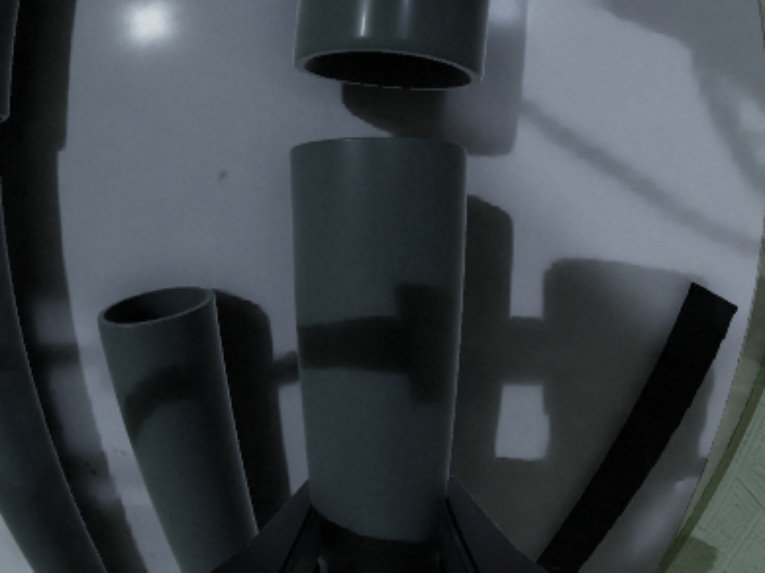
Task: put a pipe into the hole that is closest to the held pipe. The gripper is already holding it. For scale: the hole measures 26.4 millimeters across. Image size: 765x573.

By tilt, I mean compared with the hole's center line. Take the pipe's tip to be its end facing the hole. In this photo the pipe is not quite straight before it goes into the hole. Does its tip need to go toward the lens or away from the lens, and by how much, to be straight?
Toward the lens, 3.6°
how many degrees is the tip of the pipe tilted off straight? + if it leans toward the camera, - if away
-3.6°
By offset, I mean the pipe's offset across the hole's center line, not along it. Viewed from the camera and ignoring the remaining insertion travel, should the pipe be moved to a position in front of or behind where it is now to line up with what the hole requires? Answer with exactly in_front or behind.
behind
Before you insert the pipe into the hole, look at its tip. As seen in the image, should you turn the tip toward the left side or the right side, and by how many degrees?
The right side, 5.2 degrees
